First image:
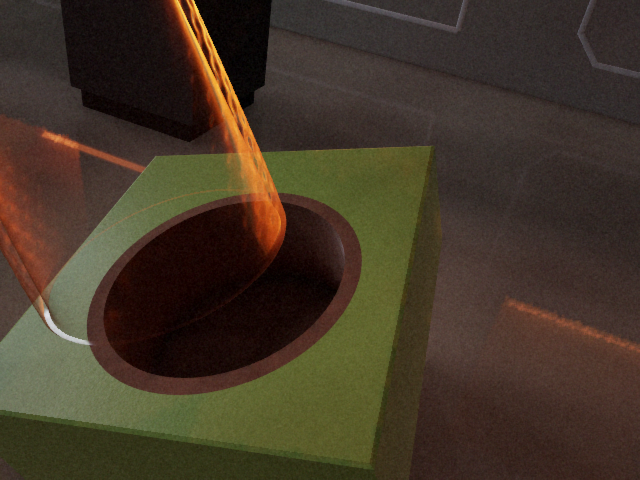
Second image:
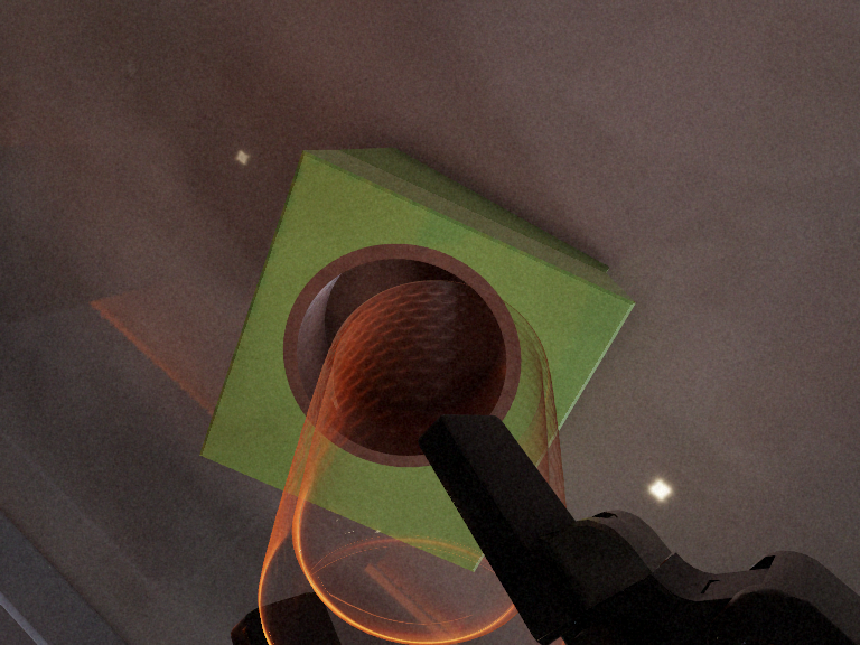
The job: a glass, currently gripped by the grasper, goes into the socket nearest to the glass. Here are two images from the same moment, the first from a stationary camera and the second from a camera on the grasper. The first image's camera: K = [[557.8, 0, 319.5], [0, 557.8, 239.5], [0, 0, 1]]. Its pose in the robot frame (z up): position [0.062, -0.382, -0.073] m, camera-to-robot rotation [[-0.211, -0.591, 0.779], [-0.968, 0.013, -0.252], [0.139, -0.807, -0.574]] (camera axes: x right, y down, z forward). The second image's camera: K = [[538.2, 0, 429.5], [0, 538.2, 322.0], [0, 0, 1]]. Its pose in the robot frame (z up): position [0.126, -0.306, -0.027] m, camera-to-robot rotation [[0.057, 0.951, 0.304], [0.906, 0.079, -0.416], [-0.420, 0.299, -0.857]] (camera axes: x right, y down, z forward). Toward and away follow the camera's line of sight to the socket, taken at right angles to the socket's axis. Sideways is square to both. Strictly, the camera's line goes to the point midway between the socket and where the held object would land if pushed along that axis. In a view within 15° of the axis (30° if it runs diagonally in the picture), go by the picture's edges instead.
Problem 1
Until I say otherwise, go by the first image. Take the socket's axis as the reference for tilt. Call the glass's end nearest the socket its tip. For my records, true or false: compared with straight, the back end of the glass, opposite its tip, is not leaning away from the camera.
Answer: False

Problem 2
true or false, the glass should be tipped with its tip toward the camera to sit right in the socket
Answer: false

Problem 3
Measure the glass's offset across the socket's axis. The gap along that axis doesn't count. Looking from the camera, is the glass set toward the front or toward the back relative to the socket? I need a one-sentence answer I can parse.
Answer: It is set toward the back.

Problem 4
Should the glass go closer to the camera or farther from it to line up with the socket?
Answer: Closer
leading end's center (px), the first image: (166, 254)
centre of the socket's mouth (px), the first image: (223, 275)
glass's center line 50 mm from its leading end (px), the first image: (91, 102)
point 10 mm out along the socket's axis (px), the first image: (213, 251)
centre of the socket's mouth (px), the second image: (400, 363)
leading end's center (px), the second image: (436, 384)
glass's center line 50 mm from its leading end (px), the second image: (427, 480)
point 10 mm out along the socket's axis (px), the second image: (395, 373)
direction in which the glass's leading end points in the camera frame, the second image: [0.06, -0.40, 0.91]
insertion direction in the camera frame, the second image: [0.09, -0.31, 0.95]
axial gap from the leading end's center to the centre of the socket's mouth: 11.6 mm
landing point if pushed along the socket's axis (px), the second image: (439, 371)
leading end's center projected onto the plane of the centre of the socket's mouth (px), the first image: (179, 281)

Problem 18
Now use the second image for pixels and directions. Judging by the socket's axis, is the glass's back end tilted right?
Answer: yes

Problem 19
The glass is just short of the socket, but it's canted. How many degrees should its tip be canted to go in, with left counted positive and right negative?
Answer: -3.1°
